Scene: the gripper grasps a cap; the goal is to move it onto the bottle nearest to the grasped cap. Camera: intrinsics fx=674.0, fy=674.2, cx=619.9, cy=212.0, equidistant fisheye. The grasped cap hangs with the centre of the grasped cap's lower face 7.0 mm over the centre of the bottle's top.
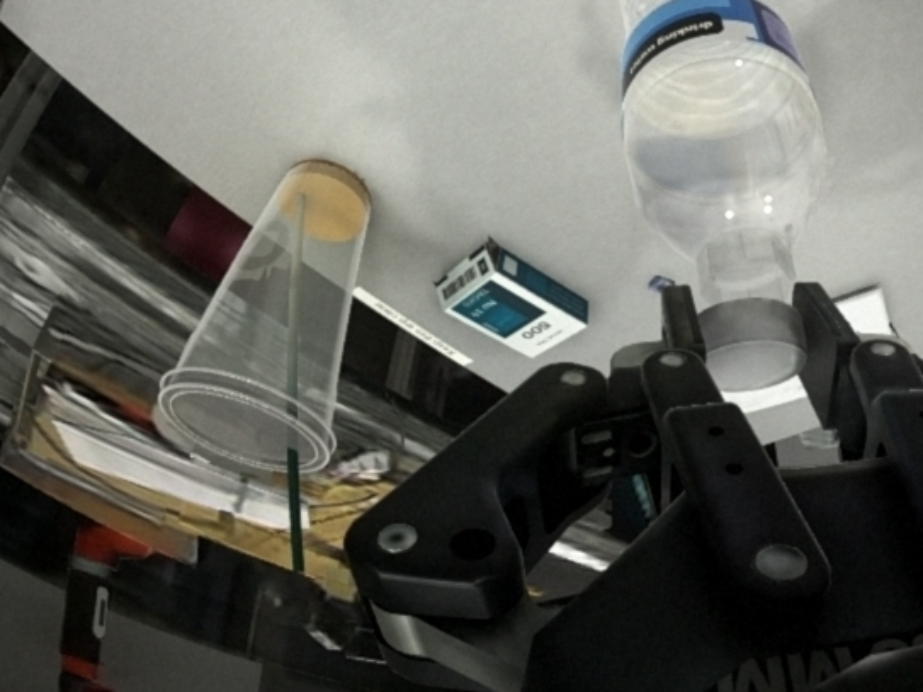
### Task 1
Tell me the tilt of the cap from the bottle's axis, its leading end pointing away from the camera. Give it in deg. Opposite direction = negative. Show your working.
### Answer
If it were straight, the cap would be seen about 56° from end-on
It's seen about 62° from end-on
Its rear end leans 62 - 56 = 6° away from the camera, so its leading end points toward the camera
=> -6
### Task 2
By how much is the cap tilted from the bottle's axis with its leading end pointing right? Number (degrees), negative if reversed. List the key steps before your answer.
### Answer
Leading end at (743, 326)
10 mm back along its center line: (747, 362)
If it were straight, that would be at (747, 360)
The difference has a component of 0.5 px left
At about 4.14 px/mm, that's 0.5 / 4.14 = 0.1 mm
Its rear end leans asin(0.1 / 10) = 1° that way, so its leading end points right
=> 1
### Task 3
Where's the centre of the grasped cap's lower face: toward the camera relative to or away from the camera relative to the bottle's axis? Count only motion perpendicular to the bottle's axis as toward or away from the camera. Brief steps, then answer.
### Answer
Leading end at (743, 326), bottle at (748, 287)
Gap along the axis ≈ 7.0 mm
Pushed straight on, it lands at (740, 304)
Its miss has a component of 14.9 px away from the camera
Scale that way ≈ 2.37 px/mm
Offset = 14.9 / 2.37 = 6.3 mm
=> away
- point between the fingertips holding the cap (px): (739, 318)
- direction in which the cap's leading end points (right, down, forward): [-0.01, -0.78, 0.62]
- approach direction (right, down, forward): [0.00, -0.71, 0.70]
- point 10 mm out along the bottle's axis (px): (753, 320)
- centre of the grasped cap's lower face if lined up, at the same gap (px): (752, 310)
